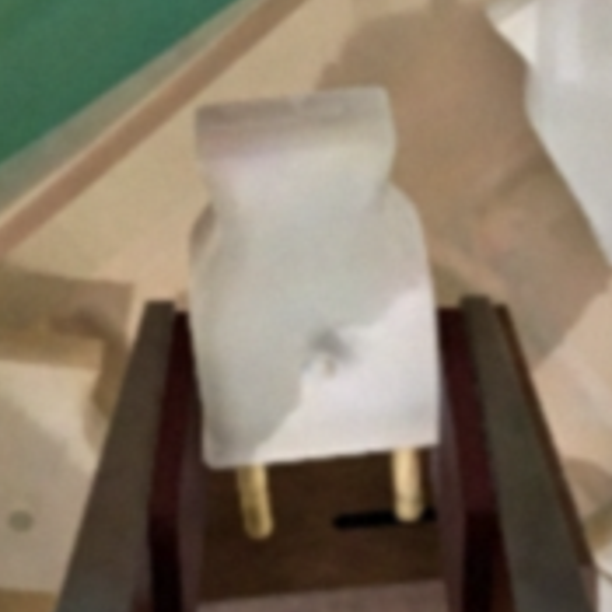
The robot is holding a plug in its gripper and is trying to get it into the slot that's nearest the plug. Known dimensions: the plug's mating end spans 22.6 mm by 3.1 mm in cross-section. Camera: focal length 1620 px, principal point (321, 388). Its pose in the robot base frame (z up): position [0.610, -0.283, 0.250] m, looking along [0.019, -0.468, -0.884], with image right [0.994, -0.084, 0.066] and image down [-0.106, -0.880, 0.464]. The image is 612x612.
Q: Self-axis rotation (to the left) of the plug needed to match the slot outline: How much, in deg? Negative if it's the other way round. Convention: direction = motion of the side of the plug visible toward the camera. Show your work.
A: Across its leading end, its midline runs from (246, 531) to (421, 512)
Matched to the slot, that would run from (246, 531) to (421, 513)
So it's rolled about 0°
Answer: 0

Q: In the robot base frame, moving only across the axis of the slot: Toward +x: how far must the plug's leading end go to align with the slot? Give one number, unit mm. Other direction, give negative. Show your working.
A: Move to the right ≈ 11.2 mm, along [1.00, 0.00, 0.05]
Move further from the camera ≈ 2.8 mm, along [0.05, 0.00, -1.00]
x: 11.2 × 1.0 + 2.8 × 0.05 = 11.3 mm
Answer: 11.3

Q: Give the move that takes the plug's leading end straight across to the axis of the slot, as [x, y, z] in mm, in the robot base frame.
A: [11.3, 0.0, -2.2]

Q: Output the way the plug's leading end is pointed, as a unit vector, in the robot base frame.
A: [0.02, -0.97, -0.23]

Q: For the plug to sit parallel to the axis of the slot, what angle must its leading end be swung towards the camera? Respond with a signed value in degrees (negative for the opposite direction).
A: 14

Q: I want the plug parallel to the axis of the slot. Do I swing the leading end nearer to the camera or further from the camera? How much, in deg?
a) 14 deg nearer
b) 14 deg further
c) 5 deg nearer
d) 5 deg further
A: a

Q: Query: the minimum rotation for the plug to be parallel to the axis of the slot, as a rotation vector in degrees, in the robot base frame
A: [-14, 0, -1]

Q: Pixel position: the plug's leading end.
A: (334, 522)

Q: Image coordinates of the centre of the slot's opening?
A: (420, 514)

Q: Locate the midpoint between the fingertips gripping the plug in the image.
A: (319, 390)

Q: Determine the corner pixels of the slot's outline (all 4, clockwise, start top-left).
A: (330, 515), (507, 498), (511, 513), (332, 531)

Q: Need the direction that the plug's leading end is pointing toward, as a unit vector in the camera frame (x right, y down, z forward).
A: [0.08, 0.74, 0.66]

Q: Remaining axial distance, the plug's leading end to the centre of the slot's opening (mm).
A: 1.7 mm

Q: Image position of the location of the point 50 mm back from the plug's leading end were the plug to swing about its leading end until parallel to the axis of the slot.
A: (298, 152)

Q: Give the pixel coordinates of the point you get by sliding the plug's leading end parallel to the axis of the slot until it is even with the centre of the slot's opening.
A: (335, 533)

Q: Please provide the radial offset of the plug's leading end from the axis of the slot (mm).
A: 11.5 mm
